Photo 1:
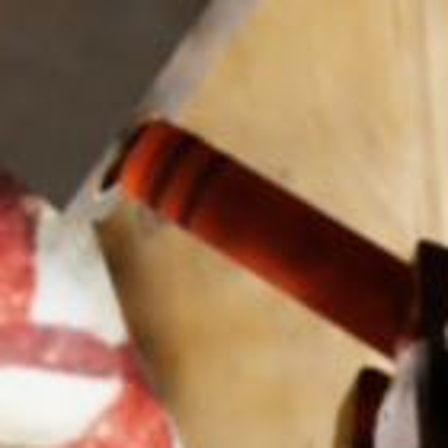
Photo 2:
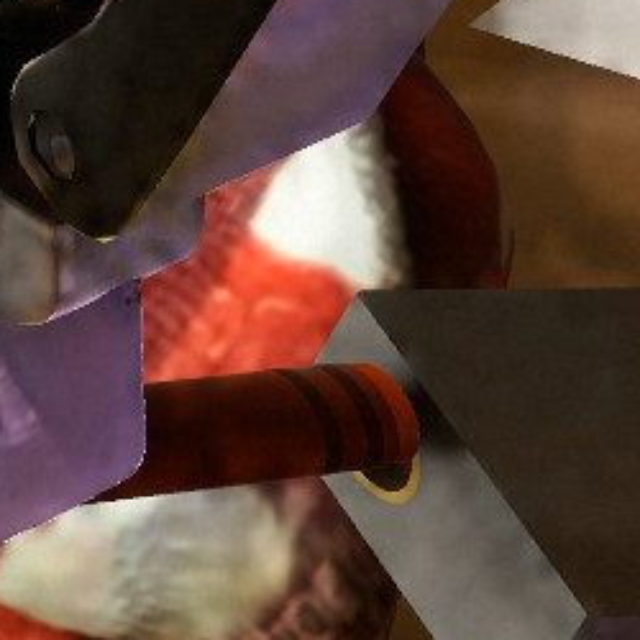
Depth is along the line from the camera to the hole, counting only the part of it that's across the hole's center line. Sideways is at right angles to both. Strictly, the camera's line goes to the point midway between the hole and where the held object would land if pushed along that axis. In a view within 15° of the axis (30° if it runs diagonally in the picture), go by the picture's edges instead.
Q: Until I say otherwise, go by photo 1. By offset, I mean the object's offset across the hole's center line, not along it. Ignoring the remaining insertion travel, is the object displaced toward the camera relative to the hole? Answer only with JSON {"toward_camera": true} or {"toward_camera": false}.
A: {"toward_camera": true}

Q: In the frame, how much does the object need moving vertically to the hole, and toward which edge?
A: 1.6 mm, toward the bottom edge

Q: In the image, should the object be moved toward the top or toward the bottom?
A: Bottom

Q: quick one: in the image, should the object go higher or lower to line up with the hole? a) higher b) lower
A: b

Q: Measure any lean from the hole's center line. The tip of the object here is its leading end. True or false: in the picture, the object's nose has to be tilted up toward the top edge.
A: True
